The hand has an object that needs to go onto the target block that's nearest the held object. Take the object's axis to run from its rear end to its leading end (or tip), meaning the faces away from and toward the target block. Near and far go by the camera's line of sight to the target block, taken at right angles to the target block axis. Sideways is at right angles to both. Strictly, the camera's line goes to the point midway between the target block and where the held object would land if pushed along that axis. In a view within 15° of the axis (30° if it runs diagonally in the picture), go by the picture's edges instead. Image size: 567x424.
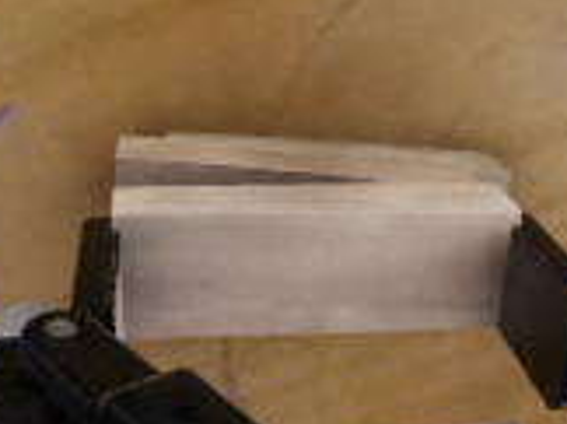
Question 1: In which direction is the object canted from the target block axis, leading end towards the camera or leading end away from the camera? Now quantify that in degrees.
2 degrees towards
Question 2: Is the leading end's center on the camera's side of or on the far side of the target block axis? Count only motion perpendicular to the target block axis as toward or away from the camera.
far side
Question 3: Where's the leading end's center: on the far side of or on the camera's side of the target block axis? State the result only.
far side
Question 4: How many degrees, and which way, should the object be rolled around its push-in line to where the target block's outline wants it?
6° clockwise.
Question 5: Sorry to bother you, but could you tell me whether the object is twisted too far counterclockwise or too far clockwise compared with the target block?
Counterclockwise
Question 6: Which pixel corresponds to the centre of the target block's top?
(303, 232)
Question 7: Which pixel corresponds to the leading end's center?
(308, 242)
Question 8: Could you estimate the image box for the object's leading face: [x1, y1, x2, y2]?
[112, 183, 495, 302]
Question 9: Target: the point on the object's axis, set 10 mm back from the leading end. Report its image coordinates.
(317, 264)
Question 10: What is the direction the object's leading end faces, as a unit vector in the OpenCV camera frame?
[-0.03, -0.46, 0.89]
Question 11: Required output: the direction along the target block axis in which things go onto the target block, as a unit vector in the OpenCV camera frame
[-0.02, -0.44, 0.90]
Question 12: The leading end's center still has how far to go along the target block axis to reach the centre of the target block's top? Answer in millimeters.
1 mm
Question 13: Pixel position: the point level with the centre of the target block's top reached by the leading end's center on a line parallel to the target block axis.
(307, 240)
